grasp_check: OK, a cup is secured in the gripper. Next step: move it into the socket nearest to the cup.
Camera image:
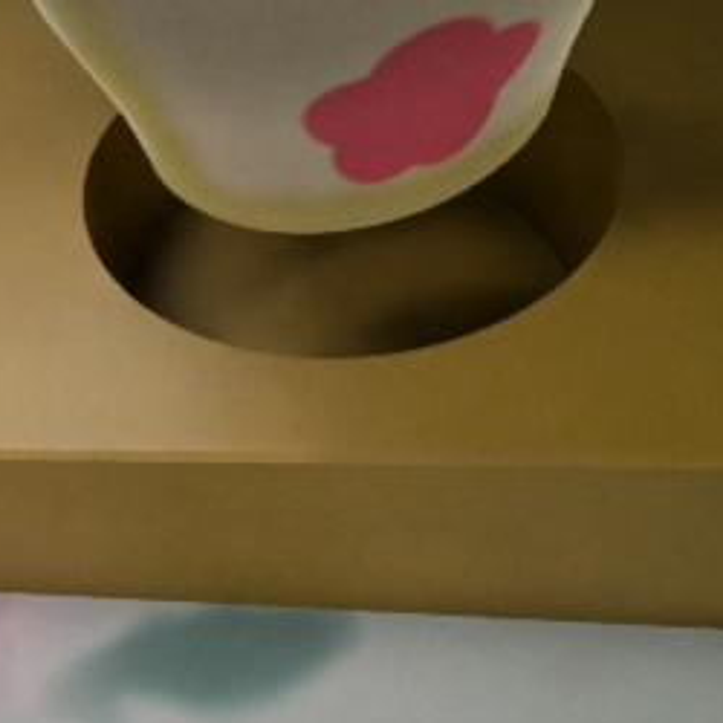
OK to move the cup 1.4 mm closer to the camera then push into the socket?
No. Tilt the cup's rear end 5° right, pivoting on its lower end. Then make that move, and slide it straight in.
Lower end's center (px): (338, 101)
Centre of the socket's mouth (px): (334, 163)
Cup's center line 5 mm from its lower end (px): (334, 59)
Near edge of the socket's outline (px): (327, 358)
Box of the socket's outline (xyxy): [83, 11, 623, 358]
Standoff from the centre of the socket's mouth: 7.0 mm
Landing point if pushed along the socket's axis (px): (336, 154)
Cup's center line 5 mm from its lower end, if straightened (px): (339, 59)
